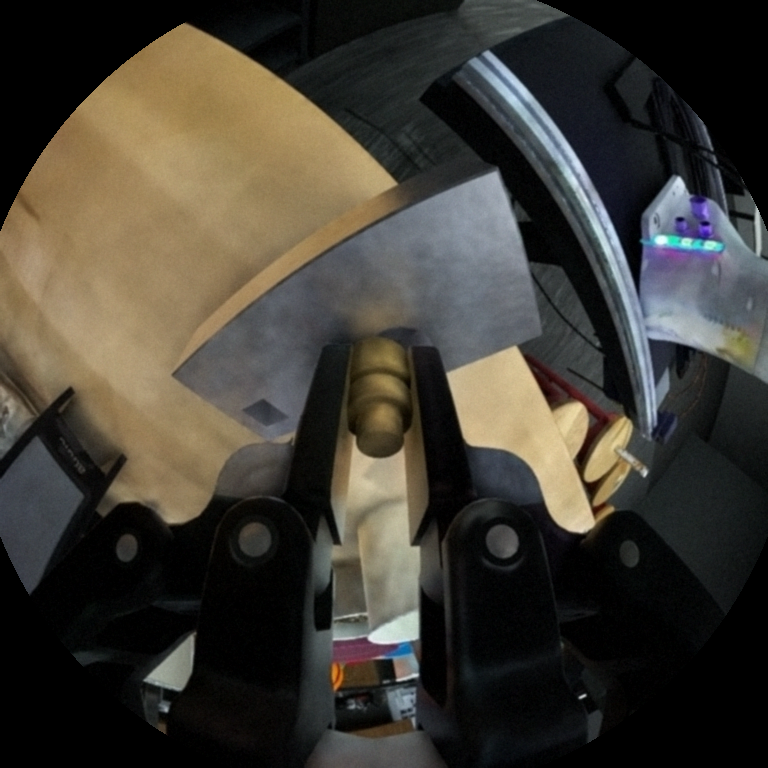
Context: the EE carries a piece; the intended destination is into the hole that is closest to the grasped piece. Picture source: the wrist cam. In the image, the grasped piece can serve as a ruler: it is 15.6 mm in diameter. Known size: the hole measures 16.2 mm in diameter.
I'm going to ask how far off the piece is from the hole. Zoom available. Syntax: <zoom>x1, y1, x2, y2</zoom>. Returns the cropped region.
<zoom>220, 270, 460, 510</zoom>
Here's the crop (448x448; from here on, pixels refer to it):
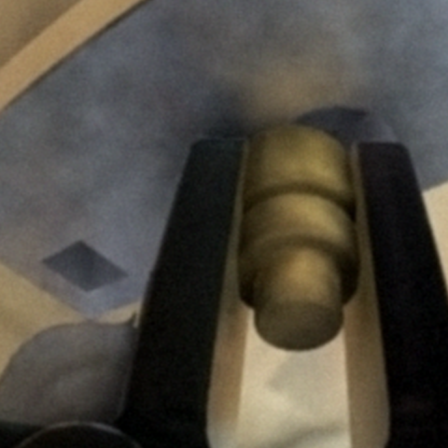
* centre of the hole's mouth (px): [334, 155]
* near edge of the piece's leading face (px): [287, 123]
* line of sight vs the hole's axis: 43°
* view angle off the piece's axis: 35°
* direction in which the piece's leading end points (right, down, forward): [-0.04, -0.62, 0.78]
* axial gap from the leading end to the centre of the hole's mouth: 2 mm
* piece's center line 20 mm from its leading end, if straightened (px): [298, 315]
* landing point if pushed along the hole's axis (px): [292, 166]
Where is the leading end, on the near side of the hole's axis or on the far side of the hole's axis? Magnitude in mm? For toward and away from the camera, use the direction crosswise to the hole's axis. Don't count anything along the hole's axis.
far side, 1 mm
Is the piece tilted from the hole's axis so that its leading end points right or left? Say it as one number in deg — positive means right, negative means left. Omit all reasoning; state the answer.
0
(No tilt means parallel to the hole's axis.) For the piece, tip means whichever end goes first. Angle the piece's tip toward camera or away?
toward
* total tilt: 11°
